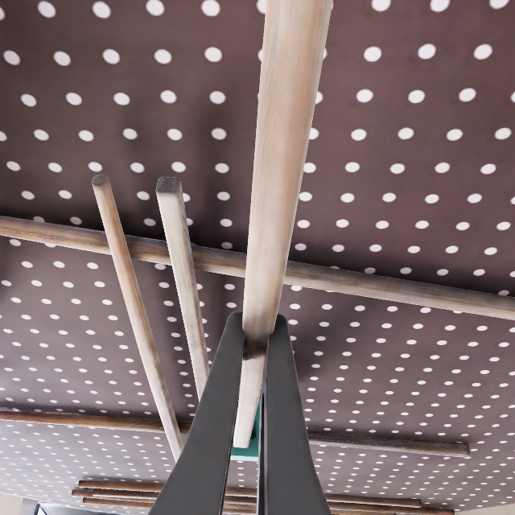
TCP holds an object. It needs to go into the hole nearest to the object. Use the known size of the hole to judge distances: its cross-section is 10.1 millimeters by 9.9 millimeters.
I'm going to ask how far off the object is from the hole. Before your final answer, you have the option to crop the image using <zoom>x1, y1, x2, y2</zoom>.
<zoom>190, 380, 290, 480</zoom>
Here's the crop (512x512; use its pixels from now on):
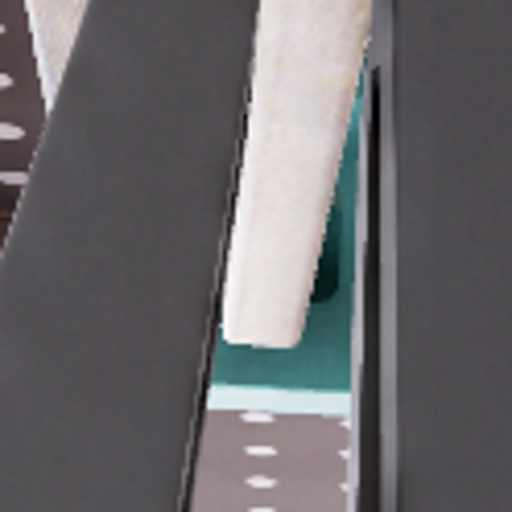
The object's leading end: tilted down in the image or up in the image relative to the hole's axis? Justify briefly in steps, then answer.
Leading end at (264,306)
50 mm back along its center line: (282,165)
If it were straight, that would be at (233,229)
The difference has a component of 65.1 px up in the image
At about 15.43 px/mm, that's 65.1 / 15.43 = 4.2 mm
Its back end leans asin(4.2 / 50) = 5° that way, so its leading end points down in the image
Answer: down
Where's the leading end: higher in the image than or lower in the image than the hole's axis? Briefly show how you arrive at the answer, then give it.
Leading end at (264,306), hole at (280,238)
Gap along the axis ≈ 1.5 mm
Pushed straight in, it lands at (264,308)
Its miss has a component of 69.8 px down in the image
Scale that way ≈ 12.57 px/mm
Offset = 69.8 / 12.57 = 5.6 mm
Answer: lower
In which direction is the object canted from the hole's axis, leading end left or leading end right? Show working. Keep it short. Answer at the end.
Leading end at (264,306)
50 mm back along its center line: (282,165)
If it were straight, that would be at (233,229)
The difference has a component of 47.3 px right
At about 15.12 px/mm, that's 47.3 / 15.12 = 3.1 mm
Its back end leans asin(3.1 / 50) = 4° that way, so its leading end points left
Answer: left
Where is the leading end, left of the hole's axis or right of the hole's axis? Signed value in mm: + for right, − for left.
-1.3
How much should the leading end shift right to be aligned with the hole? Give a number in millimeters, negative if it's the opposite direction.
1.3
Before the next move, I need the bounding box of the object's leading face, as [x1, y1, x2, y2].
[220, 262, 306, 350]
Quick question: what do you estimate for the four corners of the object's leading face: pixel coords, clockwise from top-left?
(228,262), (306,269), (299,350), (220,343)
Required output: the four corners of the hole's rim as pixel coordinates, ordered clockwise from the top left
(225,173), (344,179), (337,304), (216,298)
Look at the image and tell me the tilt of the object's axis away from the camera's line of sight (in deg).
10°
